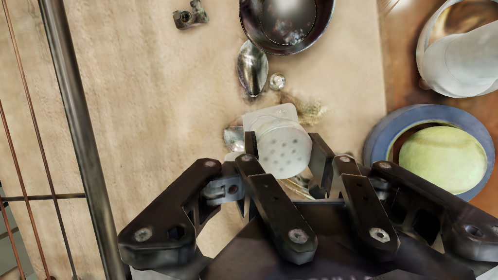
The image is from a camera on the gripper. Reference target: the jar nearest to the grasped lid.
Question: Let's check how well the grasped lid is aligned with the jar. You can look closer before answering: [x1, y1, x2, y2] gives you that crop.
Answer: [210, 60, 350, 200]
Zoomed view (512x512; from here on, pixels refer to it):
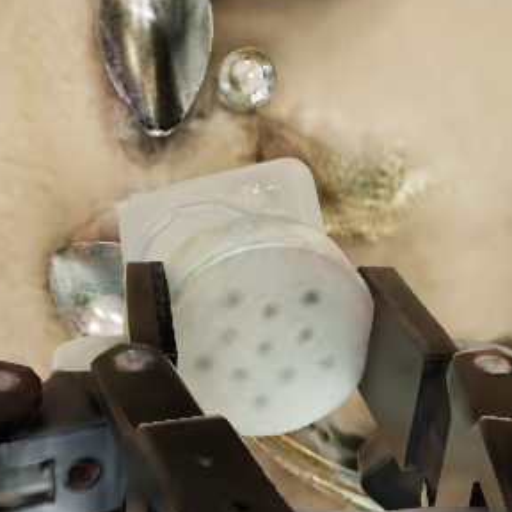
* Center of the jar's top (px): (204, 287)
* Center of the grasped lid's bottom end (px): (251, 308)
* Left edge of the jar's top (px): (122, 284)
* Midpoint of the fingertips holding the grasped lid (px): (254, 310)
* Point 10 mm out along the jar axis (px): (197, 296)
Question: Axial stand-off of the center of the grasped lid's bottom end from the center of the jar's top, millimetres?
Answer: Can't tell exactly from nearly end-on: probably 7 to 27 mm. A side view would help.
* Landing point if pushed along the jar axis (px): (256, 299)
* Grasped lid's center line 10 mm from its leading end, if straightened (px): (246, 319)
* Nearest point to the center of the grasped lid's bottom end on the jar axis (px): (197, 296)
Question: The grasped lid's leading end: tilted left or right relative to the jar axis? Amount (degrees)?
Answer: 15.3° left
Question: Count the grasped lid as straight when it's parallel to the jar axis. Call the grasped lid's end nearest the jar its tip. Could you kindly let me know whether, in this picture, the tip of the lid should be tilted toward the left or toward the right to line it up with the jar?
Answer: The tip should be tilted toward the right.
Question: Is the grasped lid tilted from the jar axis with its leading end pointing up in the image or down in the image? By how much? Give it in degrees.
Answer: 12.8° up
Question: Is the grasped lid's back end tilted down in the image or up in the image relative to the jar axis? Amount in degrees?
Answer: 12.8° down
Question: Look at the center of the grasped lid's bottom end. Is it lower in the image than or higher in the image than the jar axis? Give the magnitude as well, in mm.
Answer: 2.1 mm lower
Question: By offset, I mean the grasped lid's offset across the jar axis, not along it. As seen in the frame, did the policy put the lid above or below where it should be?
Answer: Below
